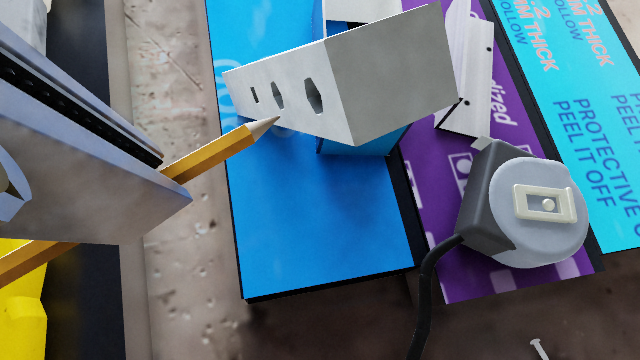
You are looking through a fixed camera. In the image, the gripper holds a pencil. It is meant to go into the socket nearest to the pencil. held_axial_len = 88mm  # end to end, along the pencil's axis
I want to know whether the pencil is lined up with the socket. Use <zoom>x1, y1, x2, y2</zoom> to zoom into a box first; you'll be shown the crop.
<zoom>190, 40, 320, 170</zoom>
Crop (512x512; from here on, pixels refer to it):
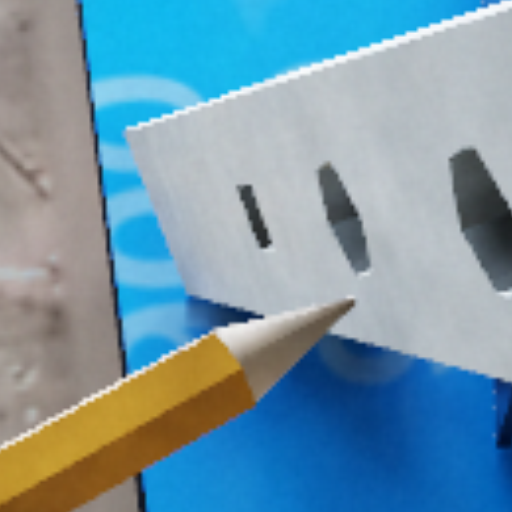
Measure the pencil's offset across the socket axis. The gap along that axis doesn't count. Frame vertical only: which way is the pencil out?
Toward the bottom
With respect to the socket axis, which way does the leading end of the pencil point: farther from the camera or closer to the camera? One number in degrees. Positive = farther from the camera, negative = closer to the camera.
+4
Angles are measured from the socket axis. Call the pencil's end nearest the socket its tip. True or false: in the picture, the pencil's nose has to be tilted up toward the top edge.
False
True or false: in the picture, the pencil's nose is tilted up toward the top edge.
True
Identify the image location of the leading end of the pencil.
x=354, y=300
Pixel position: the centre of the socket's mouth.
x=344, y=220
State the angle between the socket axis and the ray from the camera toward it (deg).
75°
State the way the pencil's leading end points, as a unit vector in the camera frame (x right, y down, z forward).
[0.80, -0.52, 0.31]
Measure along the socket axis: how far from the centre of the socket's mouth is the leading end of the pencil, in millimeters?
1.5 mm
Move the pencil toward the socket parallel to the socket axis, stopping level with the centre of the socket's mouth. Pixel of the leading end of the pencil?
x=371, y=293
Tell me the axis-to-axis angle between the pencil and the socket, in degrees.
9°
